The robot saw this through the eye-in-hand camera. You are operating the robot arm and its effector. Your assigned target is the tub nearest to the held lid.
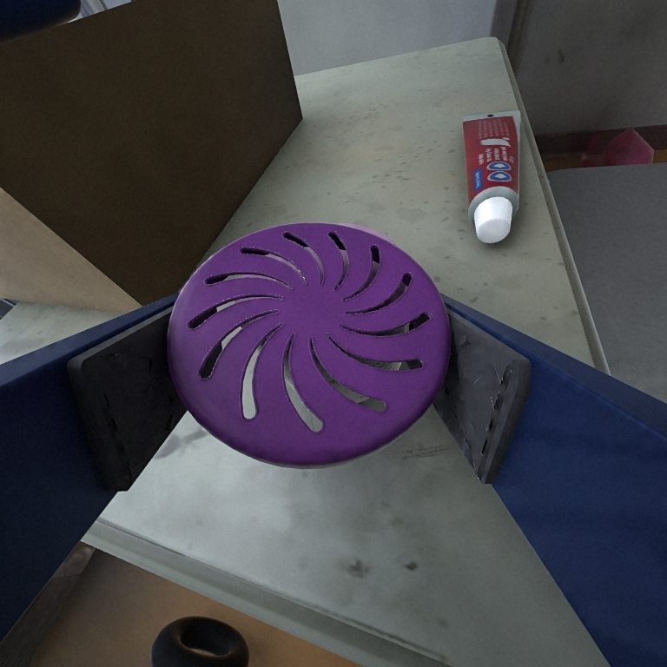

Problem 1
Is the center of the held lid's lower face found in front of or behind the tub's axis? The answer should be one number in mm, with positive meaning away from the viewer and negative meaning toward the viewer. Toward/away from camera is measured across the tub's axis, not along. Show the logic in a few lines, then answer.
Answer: Leading end at (313, 328), tub at (316, 277)
Gap along the axis ≈ 7.7 mm
Pushed straight on, it lands at (320, 344)
Its miss has a component of 63.4 px toward the viewer
Scale that way ≈ 2.53 px/mm
Offset = 63.4 / 2.53 = 25.1 mm
Answer: -25.1

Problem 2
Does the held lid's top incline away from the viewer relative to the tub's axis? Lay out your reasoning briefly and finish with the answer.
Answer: Leading end at (313, 328)
10 mm back along its center line: (312, 304)
If it were straight, that would be at (301, 302)
The difference has a component of 4.2 px toward the viewer
At about 3.38 px/mm, that's 4.2 / 3.38 = 1.2 mm
Its top leans asin(1.2 / 10) = 7° that way, so its leading end points away from the viewer
Answer: no
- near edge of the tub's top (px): (345, 346)
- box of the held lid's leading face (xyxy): [180, 242, 440, 468]
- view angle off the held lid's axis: 32°
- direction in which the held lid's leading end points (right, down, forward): [-0.04, 0.52, 0.86]
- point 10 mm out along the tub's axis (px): (308, 253)
